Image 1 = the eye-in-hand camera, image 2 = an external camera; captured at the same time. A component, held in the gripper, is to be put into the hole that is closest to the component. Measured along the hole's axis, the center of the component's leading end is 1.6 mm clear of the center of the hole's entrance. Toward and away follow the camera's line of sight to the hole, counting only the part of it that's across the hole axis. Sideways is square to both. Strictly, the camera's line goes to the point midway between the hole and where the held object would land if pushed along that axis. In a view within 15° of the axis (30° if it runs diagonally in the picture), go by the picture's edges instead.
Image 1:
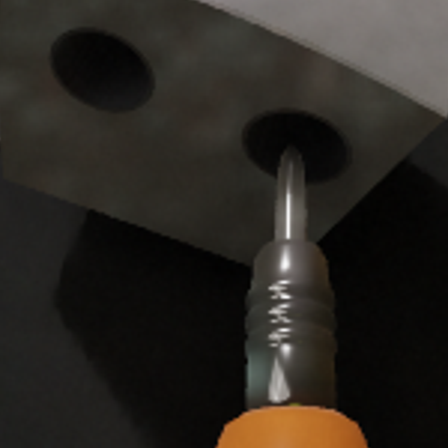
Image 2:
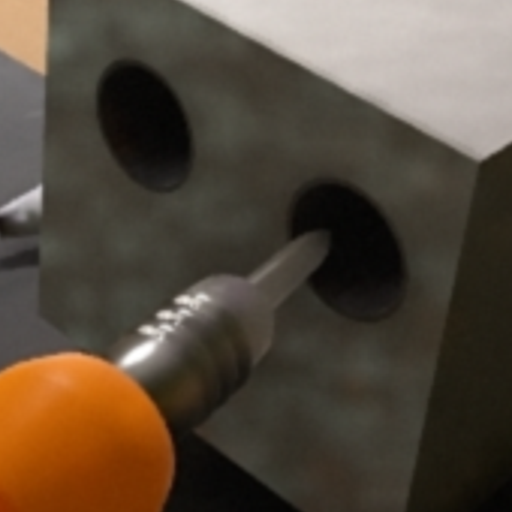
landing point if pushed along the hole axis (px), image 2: [338, 227]
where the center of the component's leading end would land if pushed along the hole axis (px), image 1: [294, 137]
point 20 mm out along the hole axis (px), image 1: [261, 278]

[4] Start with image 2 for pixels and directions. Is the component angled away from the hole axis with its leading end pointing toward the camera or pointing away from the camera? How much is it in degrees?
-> away, 9°

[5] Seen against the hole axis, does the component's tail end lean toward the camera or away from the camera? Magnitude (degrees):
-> toward, 9°
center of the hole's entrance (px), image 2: [345, 250]
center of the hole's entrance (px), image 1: [296, 149]
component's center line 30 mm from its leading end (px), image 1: [290, 371]
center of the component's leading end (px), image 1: [291, 146]
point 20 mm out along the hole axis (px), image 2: [198, 339]
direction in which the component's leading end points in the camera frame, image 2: [0.51, -0.36, 0.78]
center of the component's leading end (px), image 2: [328, 234]

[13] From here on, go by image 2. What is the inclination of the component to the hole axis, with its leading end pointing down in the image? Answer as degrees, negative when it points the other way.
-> -7

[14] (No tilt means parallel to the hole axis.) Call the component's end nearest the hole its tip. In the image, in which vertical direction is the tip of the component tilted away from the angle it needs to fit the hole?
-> Up

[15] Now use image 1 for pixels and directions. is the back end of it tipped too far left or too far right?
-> right

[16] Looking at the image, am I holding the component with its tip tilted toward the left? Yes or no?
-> Yes
